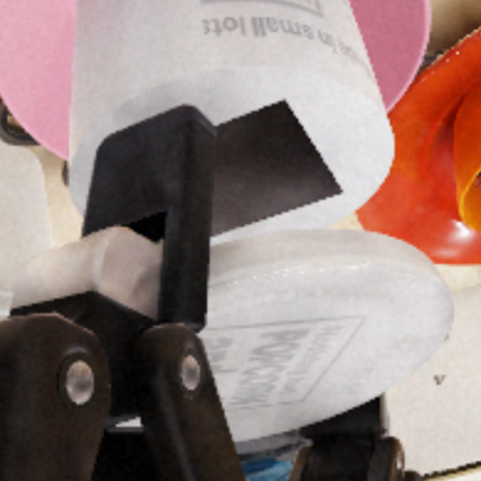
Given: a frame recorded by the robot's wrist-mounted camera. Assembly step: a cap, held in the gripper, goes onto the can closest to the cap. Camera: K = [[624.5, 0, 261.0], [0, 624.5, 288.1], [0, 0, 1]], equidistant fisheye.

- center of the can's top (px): (233, 182)
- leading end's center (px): (257, 345)
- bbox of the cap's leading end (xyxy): [62, 226, 440, 418]
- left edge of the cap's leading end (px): (73, 387)
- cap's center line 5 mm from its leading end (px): (263, 367)
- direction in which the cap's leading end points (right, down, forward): [-0.22, -0.84, 0.50]
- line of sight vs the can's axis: 56°
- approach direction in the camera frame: [-0.16, -0.90, 0.40]
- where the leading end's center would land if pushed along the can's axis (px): (231, 186)

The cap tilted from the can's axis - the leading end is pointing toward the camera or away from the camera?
away

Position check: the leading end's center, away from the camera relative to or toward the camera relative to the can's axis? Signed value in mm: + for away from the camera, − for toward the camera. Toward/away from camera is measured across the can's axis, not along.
1.2

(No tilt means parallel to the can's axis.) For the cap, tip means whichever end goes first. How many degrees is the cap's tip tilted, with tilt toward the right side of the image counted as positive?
-4°

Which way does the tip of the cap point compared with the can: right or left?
Left
